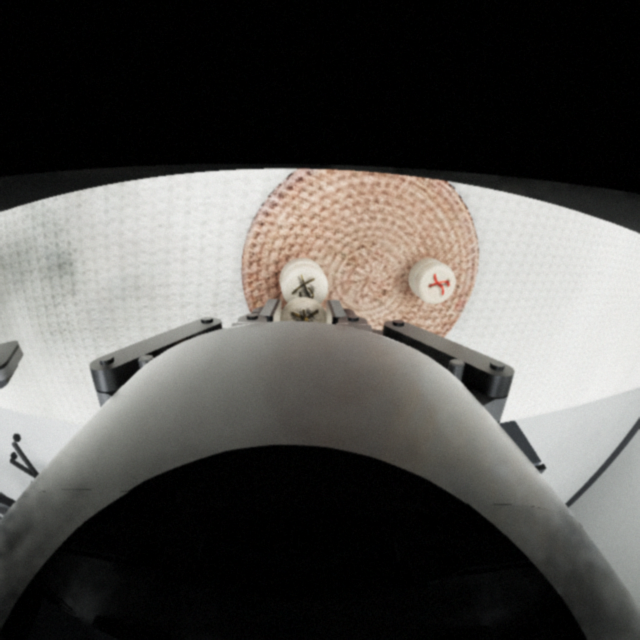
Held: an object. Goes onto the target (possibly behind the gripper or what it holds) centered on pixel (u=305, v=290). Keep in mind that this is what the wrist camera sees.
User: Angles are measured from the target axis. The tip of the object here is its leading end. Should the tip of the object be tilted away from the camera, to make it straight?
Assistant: No
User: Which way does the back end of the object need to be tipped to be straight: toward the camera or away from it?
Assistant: The back end needs to be tipped away from the camera.
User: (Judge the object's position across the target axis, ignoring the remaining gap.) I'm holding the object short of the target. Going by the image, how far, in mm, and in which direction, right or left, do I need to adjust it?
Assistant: 2.8 mm, right
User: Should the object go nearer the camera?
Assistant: Yes
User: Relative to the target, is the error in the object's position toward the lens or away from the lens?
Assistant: Away from the lens
